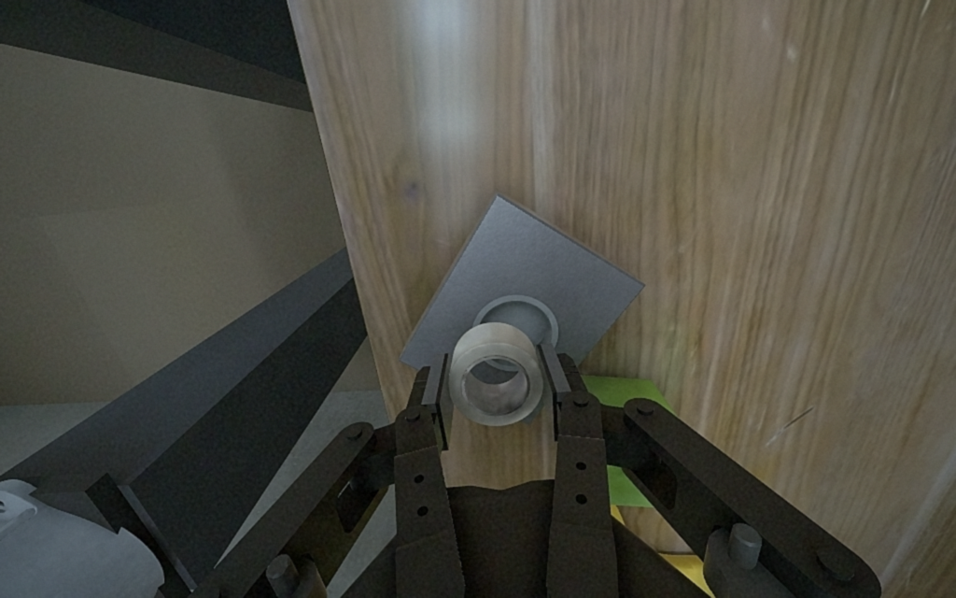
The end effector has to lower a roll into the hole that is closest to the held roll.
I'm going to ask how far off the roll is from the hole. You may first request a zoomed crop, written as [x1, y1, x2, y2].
[390, 230, 580, 420]
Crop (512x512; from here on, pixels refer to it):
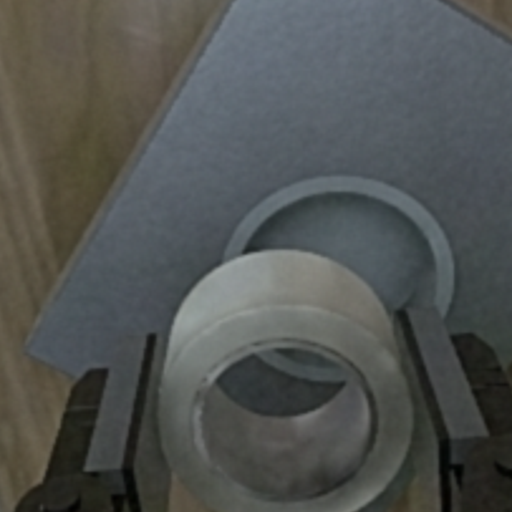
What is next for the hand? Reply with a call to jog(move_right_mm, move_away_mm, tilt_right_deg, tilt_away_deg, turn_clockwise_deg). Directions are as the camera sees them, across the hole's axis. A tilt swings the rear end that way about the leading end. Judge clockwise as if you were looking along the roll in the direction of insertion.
jog(11.6, 2.6, -1, 4, 0)
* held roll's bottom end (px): [281, 352]
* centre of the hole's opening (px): [336, 283]
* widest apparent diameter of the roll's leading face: 224 px
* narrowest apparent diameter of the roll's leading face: 200 px
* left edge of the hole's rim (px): [236, 291]
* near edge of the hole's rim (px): [329, 191]
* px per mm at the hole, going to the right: 4.9
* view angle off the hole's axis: 29 deg
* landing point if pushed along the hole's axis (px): [279, 277]
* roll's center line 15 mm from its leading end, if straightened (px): [282, 403]
